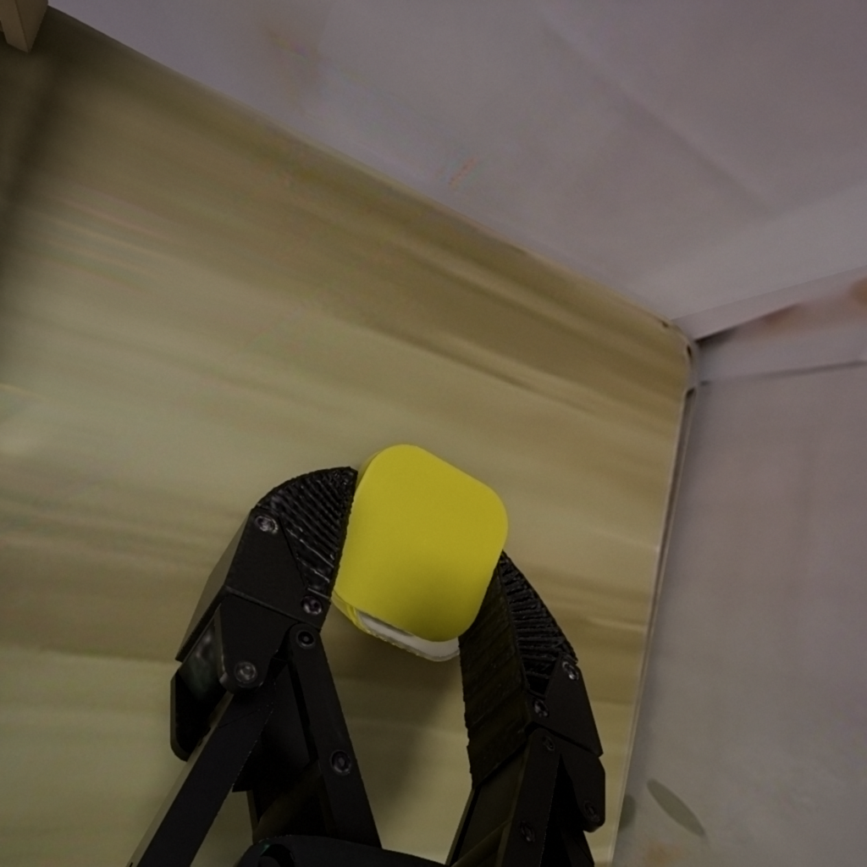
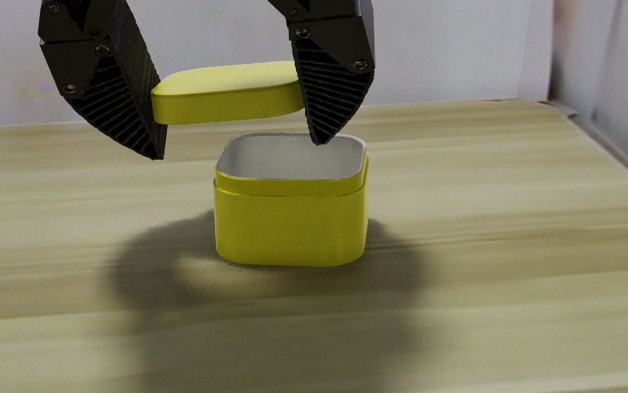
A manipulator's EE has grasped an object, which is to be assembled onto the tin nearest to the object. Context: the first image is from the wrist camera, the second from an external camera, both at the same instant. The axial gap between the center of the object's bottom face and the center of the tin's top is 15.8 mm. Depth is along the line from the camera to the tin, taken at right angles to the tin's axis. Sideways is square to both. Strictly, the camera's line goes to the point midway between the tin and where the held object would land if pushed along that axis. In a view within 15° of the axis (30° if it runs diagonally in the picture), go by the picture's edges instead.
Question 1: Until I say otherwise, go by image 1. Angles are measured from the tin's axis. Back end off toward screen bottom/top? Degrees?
Toward screen top, 6°
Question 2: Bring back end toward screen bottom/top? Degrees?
Toward screen bottom, 6°
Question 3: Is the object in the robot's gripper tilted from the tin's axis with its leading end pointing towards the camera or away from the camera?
Away
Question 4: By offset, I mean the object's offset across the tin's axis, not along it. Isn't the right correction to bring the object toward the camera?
No
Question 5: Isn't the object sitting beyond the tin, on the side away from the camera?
No
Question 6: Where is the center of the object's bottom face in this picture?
[412, 541]
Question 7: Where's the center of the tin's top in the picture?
[432, 580]
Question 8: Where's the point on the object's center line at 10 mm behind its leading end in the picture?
[423, 541]
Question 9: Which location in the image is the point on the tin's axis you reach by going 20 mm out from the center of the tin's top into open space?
[457, 592]
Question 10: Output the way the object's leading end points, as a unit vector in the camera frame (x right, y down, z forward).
[-0.39, 0.17, 0.90]
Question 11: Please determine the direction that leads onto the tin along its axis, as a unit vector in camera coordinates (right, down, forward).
[-0.43, 0.03, 0.90]
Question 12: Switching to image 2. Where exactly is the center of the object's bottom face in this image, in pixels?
[235, 105]
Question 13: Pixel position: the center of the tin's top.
[292, 154]
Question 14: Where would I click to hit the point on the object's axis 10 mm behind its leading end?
[231, 79]
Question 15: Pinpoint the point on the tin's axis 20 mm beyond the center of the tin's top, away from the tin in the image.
[291, 102]
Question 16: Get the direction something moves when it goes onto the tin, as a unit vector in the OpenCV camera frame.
[0.01, 0.93, 0.36]
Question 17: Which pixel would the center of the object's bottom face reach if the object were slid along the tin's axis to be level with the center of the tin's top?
[236, 146]
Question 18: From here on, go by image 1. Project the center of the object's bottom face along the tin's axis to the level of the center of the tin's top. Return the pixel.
[394, 535]
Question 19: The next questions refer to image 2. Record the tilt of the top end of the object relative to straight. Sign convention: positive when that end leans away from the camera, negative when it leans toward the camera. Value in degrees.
6°
